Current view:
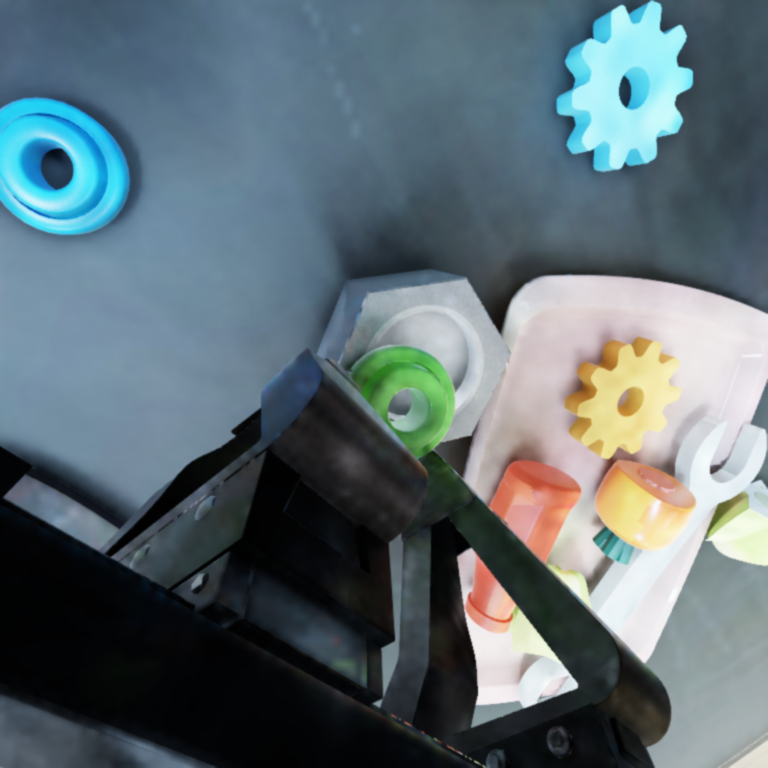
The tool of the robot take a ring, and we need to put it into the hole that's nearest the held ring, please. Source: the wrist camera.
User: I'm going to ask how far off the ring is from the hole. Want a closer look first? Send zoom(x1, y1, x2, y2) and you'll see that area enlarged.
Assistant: zoom(200, 230, 510, 540)
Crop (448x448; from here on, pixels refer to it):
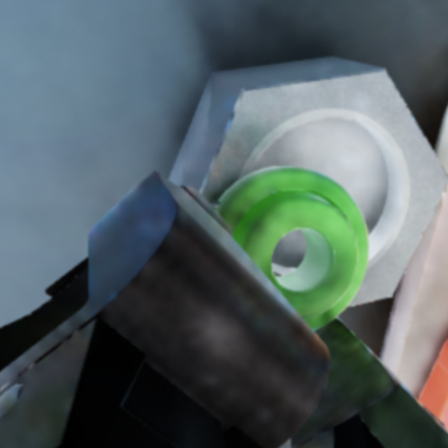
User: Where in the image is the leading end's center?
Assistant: (279, 249)
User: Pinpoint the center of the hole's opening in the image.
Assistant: (324, 202)
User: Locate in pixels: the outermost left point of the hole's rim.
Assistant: (239, 210)
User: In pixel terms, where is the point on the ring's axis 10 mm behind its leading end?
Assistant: (296, 258)
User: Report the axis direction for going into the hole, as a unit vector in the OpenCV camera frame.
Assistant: [-0.28, -0.31, 0.91]
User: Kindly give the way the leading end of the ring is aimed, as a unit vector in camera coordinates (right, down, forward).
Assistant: [-0.32, -0.14, 0.94]
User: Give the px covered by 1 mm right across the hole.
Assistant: 4.2
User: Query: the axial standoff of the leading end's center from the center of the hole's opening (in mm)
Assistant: 9 mm
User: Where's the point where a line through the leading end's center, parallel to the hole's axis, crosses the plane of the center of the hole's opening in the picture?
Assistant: (267, 235)
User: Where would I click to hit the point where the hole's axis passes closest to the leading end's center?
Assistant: (339, 214)
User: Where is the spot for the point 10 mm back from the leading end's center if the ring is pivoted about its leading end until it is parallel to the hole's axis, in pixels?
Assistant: (294, 266)
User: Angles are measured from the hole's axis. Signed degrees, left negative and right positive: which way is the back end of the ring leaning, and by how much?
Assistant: +3°
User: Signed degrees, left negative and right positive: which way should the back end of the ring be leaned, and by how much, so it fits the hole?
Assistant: -3°
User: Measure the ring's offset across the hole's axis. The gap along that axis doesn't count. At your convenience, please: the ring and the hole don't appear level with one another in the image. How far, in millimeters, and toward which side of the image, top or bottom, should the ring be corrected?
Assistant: Toward the top, 6 mm
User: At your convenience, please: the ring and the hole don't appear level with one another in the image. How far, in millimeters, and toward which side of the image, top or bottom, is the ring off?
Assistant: Toward the bottom, 6 mm
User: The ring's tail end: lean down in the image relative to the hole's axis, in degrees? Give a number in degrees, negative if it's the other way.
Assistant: -10
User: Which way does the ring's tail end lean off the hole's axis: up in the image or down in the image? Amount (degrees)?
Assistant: Up, 10 deg
